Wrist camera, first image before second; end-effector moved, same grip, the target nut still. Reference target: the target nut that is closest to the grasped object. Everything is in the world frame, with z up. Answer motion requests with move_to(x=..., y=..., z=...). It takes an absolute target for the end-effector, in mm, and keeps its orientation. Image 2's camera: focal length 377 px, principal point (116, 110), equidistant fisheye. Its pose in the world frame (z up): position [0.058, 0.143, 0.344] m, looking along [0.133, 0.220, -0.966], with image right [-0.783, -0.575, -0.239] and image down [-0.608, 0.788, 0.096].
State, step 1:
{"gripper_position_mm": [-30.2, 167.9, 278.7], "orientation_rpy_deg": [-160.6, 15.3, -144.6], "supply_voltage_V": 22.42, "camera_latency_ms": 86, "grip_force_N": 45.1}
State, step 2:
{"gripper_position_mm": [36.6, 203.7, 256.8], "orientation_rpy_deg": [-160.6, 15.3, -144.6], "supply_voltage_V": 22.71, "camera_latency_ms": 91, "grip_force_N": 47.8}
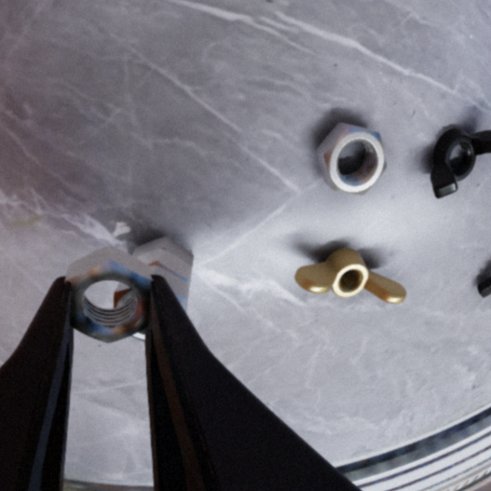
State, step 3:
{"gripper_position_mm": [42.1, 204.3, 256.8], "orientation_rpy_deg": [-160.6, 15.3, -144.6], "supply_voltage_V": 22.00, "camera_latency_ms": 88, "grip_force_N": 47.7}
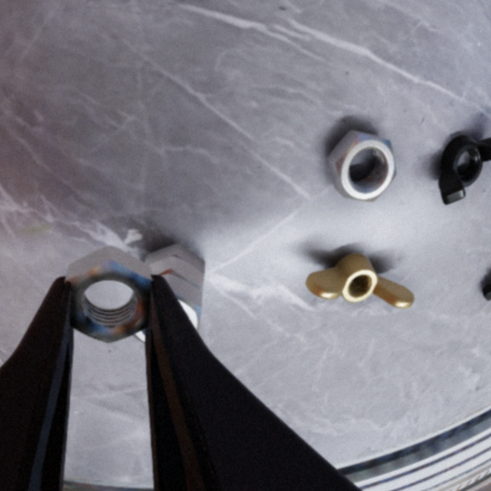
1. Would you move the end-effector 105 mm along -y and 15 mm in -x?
move_to(x=27.1, y=99.3, z=256.8)
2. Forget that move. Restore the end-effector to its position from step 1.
move_to(x=-30.2, y=167.9, z=278.7)
